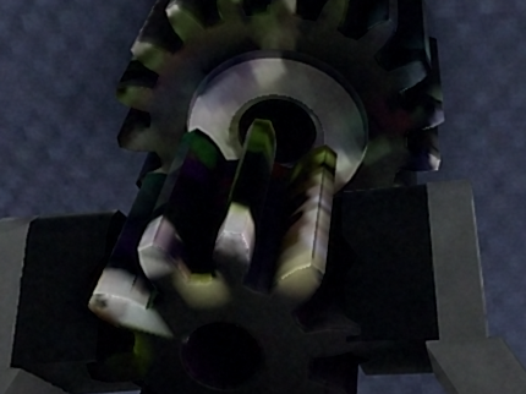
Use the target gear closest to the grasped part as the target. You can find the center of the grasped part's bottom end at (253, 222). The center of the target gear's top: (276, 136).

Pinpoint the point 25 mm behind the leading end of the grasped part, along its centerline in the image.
(221, 356)

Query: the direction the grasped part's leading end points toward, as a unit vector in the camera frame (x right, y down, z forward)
[0.07, -0.34, 0.94]

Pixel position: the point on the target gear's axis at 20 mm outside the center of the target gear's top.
(260, 217)

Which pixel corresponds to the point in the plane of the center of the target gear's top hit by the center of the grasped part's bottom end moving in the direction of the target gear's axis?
(273, 125)

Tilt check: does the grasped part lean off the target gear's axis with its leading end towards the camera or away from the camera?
away

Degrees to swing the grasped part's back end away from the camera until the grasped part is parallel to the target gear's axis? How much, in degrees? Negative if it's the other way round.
+3

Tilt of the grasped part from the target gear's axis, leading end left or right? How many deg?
right, 1°

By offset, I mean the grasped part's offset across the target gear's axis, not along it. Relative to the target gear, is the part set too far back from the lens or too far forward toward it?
Too far forward toward the lens, 1.8 mm.

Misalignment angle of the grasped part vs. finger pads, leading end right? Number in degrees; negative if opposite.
0
